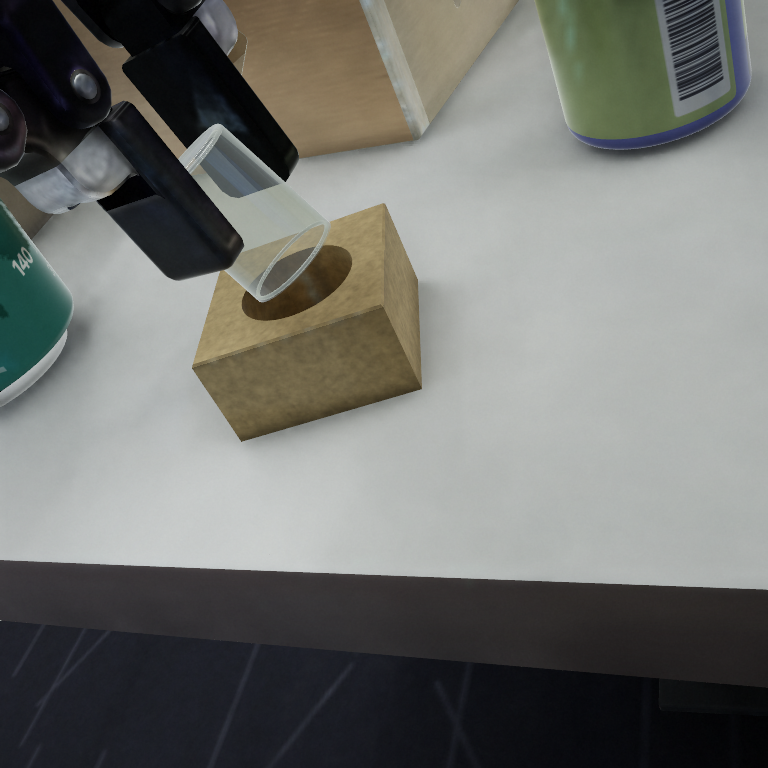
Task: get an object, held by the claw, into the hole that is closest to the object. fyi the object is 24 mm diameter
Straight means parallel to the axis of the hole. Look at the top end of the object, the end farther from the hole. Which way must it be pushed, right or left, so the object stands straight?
Right

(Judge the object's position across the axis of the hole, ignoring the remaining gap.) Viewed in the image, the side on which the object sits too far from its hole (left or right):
Right

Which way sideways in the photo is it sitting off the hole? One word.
right

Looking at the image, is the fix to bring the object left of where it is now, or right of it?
The fix is to bring it left.

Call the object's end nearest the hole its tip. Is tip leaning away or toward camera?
toward

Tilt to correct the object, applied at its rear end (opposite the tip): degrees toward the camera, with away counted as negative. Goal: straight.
10°

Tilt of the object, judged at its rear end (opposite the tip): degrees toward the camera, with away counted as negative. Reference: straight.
-10°
